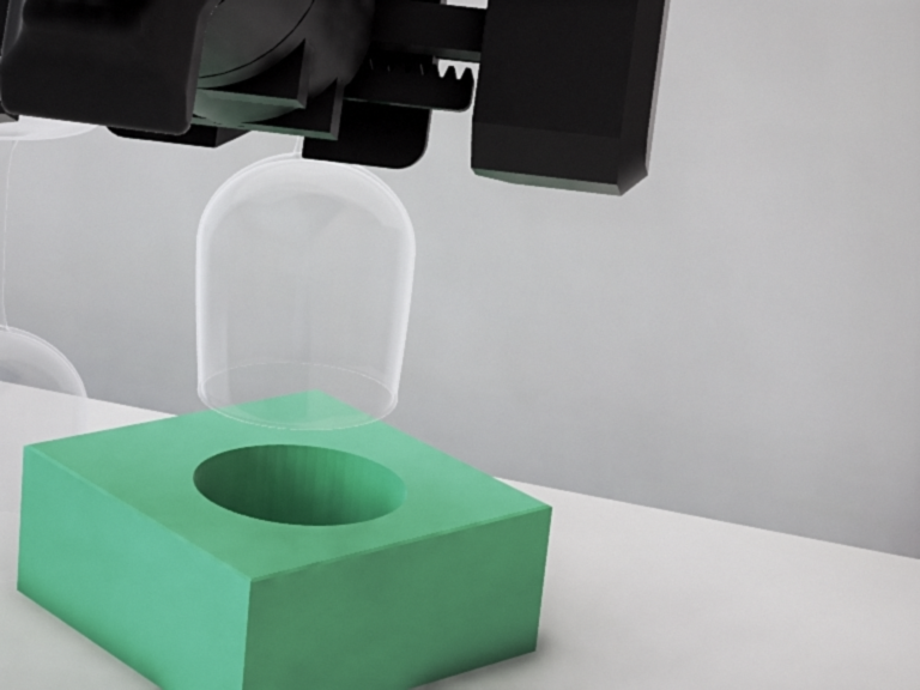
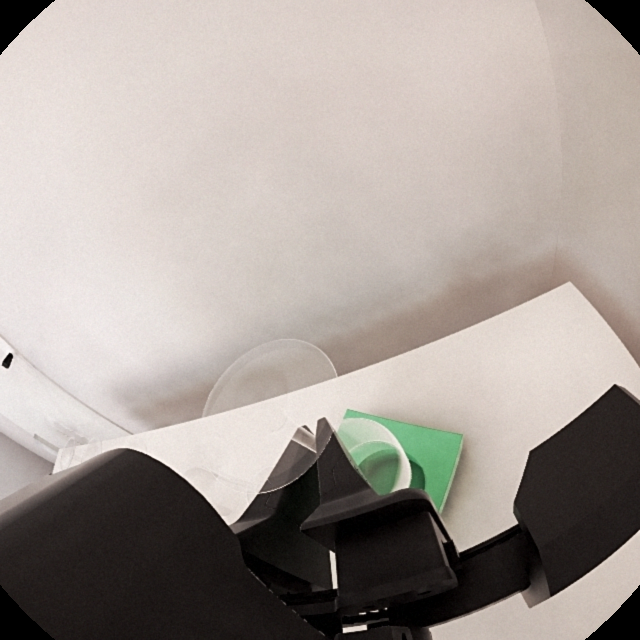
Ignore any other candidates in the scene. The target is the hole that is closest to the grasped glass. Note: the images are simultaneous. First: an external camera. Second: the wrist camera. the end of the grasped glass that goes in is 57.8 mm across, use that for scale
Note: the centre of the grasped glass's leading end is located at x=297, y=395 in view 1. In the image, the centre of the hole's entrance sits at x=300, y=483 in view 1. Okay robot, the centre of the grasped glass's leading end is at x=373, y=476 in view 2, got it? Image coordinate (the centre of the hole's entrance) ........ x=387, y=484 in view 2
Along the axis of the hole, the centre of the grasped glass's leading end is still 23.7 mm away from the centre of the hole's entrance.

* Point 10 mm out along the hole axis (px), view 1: x=303, y=449
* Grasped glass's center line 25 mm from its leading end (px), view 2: x=362, y=471
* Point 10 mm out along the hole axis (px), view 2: x=384, y=482
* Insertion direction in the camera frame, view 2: [0.41, 0.62, 0.66]
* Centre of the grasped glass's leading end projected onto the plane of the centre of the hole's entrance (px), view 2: x=381, y=481
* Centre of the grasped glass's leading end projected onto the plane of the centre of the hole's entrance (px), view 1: x=290, y=476

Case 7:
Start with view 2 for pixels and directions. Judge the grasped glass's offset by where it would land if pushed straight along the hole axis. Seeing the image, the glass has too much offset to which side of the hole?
The left

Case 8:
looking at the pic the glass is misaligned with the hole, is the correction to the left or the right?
to the right

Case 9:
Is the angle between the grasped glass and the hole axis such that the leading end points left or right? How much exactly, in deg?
1° right

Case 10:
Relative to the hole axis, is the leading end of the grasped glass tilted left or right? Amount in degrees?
1° right

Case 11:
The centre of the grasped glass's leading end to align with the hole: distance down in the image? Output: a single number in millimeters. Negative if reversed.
3.0
